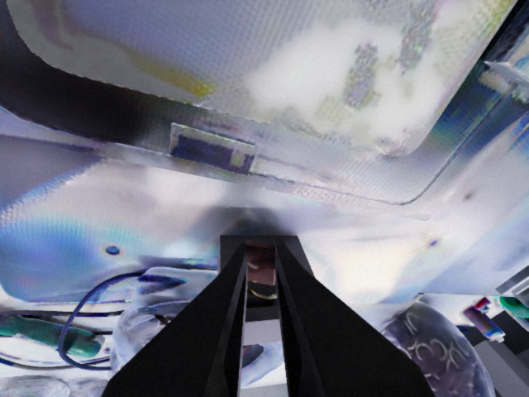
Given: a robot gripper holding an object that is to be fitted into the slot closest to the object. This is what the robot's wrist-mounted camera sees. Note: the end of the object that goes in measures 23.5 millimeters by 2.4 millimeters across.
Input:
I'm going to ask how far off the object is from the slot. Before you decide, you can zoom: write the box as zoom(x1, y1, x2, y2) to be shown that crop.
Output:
zoom(200, 240, 310, 350)
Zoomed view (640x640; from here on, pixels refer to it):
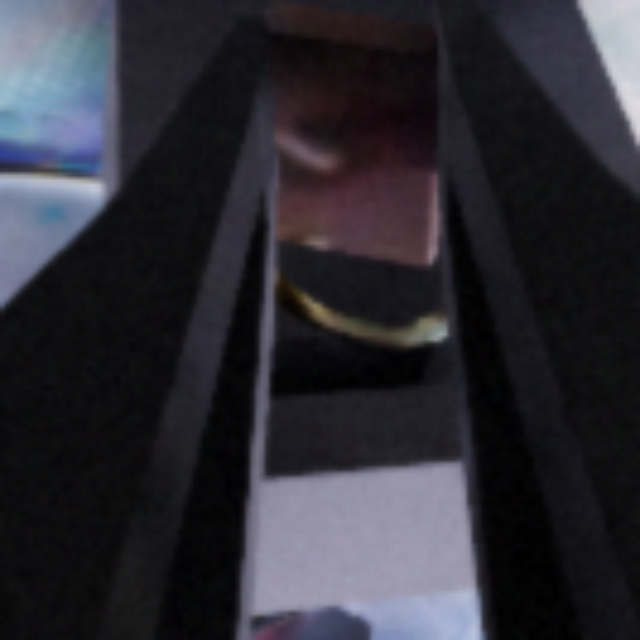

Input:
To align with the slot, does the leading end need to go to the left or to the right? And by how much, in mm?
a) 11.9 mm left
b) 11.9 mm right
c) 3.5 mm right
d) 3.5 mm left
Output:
d

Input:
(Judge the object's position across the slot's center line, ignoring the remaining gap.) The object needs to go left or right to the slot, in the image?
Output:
Left

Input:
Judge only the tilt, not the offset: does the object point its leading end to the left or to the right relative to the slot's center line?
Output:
right

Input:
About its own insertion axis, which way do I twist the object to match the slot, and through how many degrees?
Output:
Counterclockwise, through 23 degrees.

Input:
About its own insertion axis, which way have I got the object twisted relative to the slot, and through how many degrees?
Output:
Clockwise, through 23 degrees.

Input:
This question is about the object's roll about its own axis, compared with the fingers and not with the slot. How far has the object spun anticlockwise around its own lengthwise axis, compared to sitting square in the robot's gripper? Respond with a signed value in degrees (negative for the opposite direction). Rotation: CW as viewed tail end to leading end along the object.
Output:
-14

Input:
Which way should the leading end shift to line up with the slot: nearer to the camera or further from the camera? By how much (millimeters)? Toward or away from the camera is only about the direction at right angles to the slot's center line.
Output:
3.8 mm nearer

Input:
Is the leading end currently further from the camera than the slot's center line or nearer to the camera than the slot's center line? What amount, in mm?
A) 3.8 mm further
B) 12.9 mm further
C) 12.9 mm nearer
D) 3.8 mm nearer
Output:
A

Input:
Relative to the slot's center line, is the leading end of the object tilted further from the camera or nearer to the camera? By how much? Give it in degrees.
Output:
3° further
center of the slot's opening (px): (321, 364)
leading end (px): (362, 339)
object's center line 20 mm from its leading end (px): (357, 222)
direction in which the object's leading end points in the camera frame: [0.02, 0.83, 0.55]

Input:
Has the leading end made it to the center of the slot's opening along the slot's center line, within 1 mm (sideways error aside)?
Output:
yes
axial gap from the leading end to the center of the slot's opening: 0.7 mm
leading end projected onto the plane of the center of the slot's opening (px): (361, 342)
